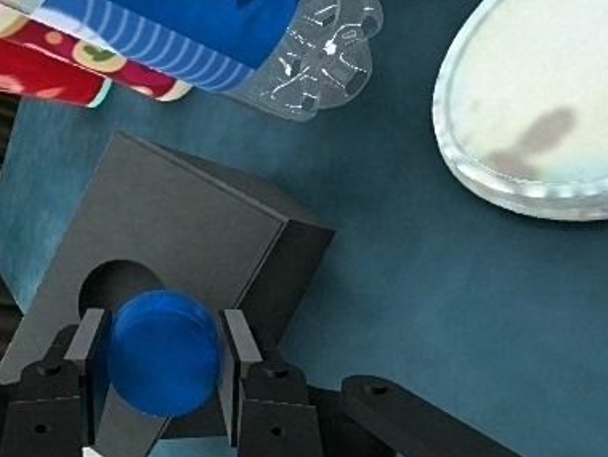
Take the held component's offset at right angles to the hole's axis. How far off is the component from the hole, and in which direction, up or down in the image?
4.6 mm down

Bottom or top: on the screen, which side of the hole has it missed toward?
bottom

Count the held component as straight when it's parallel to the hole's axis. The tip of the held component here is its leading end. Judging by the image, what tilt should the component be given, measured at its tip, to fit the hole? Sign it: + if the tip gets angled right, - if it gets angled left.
15.8°

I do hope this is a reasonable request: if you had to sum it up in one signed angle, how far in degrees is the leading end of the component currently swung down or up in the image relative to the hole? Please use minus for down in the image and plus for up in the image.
+9.2°

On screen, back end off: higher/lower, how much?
Lower, 9.2°

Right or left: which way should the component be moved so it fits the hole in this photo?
left

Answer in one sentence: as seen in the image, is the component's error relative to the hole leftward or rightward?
Its error is rightward.

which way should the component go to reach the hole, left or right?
left
